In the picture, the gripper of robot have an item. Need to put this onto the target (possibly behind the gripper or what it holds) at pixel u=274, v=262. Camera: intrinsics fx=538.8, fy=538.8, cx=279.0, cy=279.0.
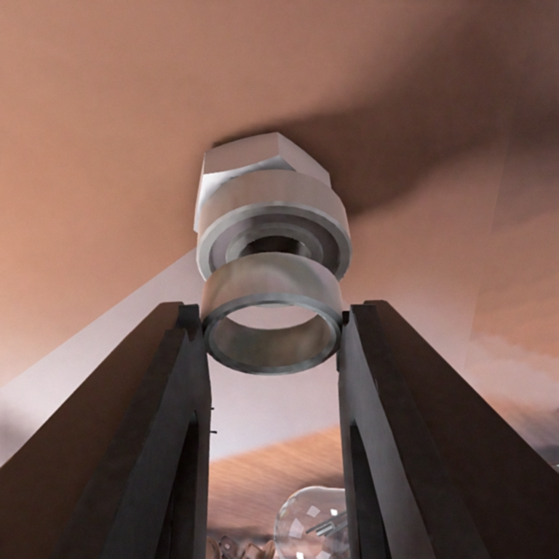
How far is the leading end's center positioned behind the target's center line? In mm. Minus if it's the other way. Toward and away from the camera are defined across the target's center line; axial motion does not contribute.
-1.4
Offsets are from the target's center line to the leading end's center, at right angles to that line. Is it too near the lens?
Yes
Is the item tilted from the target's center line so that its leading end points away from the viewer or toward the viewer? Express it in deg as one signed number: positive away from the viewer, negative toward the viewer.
-1
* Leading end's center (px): [271, 295]
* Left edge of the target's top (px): [195, 264]
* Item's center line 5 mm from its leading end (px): [272, 327]
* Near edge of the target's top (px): [273, 203]
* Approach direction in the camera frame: [-0.02, -0.76, 0.65]
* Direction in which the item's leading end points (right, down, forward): [-0.03, -0.77, 0.63]
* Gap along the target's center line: 6.8 mm
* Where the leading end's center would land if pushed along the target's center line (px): [270, 256]
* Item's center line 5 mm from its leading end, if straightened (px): [272, 327]
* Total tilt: 1 deg
